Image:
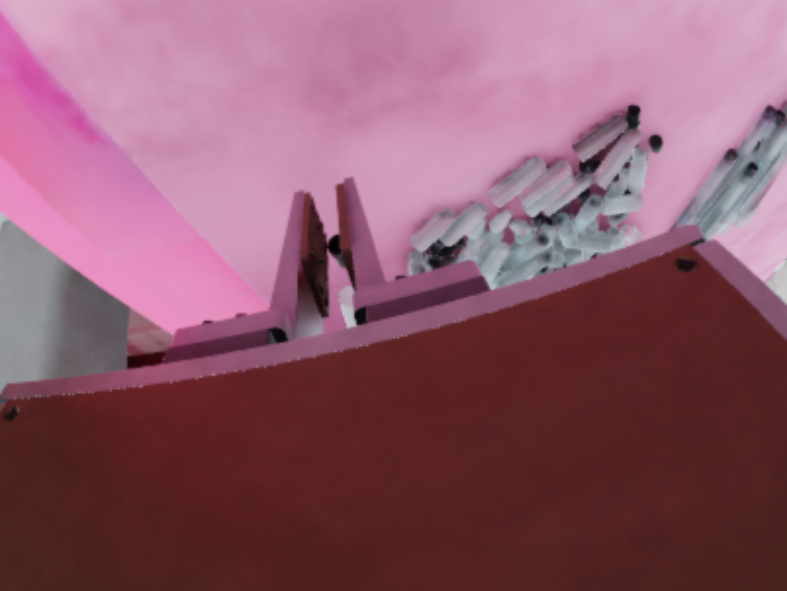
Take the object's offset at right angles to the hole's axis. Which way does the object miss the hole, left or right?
right

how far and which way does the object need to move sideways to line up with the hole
2.2 mm left

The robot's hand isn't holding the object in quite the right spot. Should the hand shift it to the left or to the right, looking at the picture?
It should shift it to the left.

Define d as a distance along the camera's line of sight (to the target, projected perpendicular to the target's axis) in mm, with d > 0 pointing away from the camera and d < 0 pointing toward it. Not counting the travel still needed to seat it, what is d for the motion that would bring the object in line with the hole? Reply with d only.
-2.7

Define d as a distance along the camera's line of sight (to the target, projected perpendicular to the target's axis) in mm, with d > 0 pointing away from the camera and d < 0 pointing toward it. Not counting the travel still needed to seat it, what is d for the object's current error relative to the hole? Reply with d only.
2.7

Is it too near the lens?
No

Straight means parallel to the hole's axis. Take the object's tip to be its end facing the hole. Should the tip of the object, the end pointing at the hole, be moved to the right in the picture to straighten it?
No
